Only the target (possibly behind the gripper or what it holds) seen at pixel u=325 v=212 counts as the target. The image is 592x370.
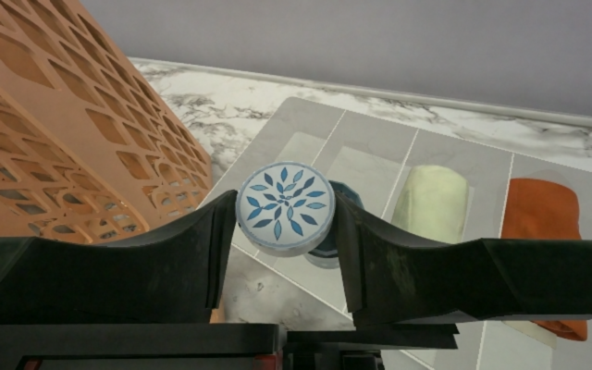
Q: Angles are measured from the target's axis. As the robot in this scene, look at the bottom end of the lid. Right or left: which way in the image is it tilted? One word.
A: left
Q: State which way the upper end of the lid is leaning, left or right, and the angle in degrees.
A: Right, 6 degrees
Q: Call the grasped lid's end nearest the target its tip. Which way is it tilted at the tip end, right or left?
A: left
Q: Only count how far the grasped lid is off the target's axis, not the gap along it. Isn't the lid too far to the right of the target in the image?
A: No
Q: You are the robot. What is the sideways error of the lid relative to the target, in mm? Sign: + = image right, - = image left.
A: -26.5 mm
